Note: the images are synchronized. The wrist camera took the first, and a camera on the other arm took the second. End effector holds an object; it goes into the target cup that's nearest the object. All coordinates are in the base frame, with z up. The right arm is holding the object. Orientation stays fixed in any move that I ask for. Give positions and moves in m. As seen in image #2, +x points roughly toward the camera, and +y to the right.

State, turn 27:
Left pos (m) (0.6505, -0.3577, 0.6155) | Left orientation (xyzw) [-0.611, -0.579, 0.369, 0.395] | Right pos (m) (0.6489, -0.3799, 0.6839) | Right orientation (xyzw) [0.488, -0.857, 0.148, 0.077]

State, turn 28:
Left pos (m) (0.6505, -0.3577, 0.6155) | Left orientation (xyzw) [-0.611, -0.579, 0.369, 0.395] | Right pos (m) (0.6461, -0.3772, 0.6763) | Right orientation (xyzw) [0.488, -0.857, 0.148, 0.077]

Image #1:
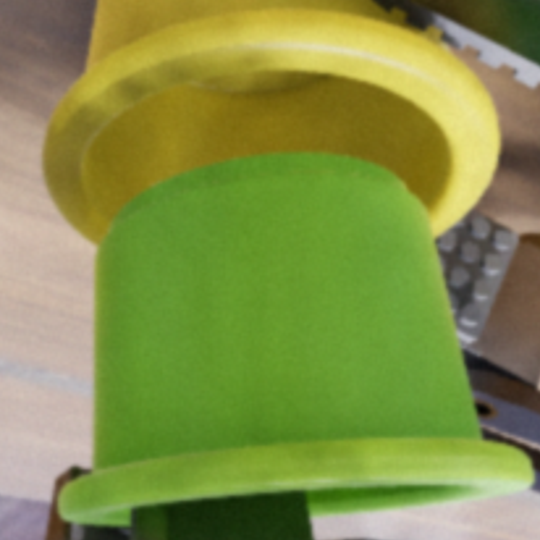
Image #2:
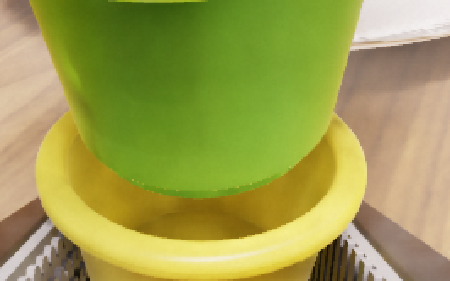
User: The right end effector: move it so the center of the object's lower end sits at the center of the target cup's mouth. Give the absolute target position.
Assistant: (0.6467, -0.3777, 0.6716)

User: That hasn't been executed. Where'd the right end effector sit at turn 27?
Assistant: (0.6489, -0.3799, 0.6839)
